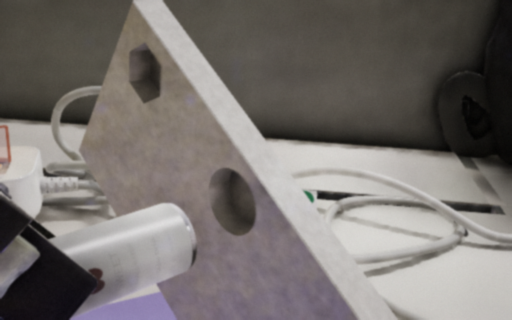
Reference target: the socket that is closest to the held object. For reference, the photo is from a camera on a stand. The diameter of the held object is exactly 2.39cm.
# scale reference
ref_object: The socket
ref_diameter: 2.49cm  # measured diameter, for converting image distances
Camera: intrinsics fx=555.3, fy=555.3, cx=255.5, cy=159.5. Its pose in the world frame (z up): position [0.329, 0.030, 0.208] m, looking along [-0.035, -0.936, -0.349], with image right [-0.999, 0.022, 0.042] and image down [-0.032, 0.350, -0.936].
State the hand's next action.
Swing the held object's rear end 4 degrees nearer to the camera, pivoting on its leading end. Move the held object 4.5 mm toward the top of the picture and 5.0 mm nearer to the camera. Then push it straight in.

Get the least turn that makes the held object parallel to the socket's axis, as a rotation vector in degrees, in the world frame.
[1, -1, 4]

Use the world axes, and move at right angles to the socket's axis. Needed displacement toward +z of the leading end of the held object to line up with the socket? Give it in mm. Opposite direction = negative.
+6.5

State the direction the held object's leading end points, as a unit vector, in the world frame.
[-0.77, -0.63, 0.03]
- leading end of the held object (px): [179, 235]
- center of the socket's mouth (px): [231, 202]
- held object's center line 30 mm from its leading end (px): [95, 265]
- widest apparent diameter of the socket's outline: 70 px
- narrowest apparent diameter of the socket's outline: 43 px
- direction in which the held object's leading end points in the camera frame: [0.76, -0.22, 0.61]
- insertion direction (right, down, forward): [0.71, -0.22, 0.67]
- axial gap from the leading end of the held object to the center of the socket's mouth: 21.7 mm
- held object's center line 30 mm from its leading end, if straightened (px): [98, 265]
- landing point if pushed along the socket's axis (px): [227, 216]
